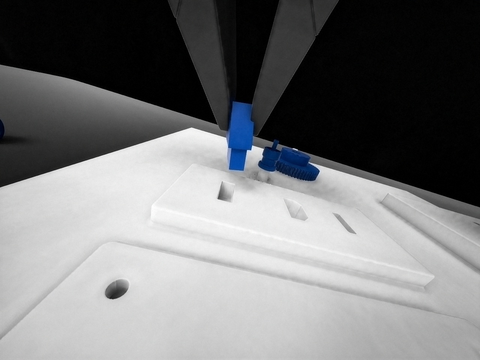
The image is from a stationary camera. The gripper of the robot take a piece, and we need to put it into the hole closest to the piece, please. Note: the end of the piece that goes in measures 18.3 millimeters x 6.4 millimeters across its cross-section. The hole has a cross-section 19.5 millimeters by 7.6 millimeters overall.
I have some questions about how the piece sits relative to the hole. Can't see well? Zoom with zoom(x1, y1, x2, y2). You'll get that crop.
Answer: zoom(150, 80, 310, 240)
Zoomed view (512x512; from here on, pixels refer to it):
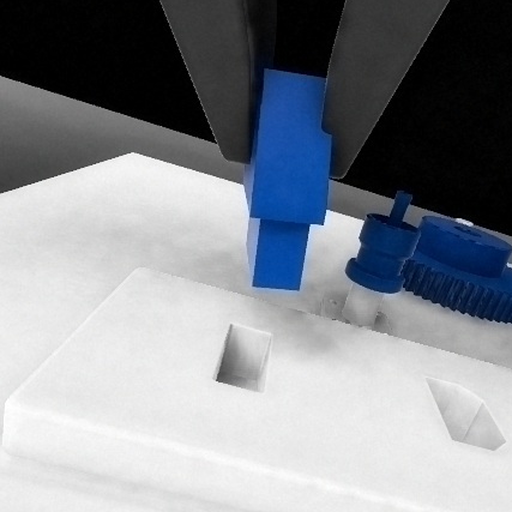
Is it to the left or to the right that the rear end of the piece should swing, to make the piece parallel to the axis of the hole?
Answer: right
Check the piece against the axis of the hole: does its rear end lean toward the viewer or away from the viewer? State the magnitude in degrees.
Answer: 2° toward
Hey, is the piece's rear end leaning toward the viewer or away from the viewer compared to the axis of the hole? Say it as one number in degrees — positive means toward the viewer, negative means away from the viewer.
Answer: 2
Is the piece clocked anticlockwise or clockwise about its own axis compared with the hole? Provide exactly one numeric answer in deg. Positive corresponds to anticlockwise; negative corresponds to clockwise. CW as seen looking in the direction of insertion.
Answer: 9
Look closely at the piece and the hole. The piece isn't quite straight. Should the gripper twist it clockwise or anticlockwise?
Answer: clockwise
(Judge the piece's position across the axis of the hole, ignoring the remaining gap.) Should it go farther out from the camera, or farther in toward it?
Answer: Farther in toward the camera, 2.1 mm.
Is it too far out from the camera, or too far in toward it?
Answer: Too far out from the camera, 2.1 mm.
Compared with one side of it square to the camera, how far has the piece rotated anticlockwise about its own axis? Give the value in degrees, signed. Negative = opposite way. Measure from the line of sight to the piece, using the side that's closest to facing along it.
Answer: 8
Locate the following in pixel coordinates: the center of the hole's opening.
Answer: (246, 353)
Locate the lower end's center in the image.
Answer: (270, 265)
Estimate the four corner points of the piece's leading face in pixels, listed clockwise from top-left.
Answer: (246, 244), (284, 248), (299, 290), (252, 286)
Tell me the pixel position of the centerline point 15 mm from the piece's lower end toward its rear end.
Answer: (283, 162)
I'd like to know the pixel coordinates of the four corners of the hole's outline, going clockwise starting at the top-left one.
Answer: (231, 322), (272, 333), (264, 393), (212, 379)
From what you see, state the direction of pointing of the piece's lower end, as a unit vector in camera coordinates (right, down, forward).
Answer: [-0.14, 0.89, 0.43]
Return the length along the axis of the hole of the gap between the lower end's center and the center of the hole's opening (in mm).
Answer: 14.5
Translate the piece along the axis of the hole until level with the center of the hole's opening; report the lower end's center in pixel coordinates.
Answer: (246, 347)
